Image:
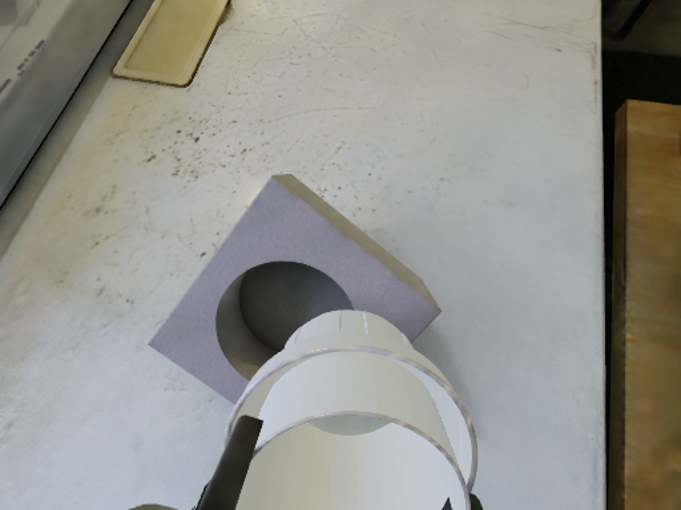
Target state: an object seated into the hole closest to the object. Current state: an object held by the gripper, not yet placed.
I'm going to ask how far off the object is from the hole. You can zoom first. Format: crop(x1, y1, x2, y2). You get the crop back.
crop(120, 90, 540, 510)
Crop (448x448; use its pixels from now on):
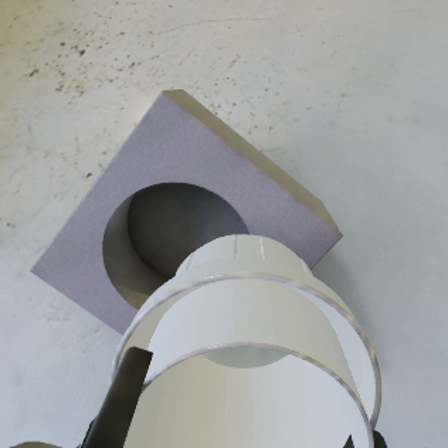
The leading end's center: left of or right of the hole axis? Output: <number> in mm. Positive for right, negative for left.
32.2
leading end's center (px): (243, 302)
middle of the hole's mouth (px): (177, 255)
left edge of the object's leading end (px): (170, 288)
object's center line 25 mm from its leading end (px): (244, 343)
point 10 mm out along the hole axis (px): (173, 265)
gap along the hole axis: 33.9 mm
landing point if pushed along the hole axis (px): (244, 263)
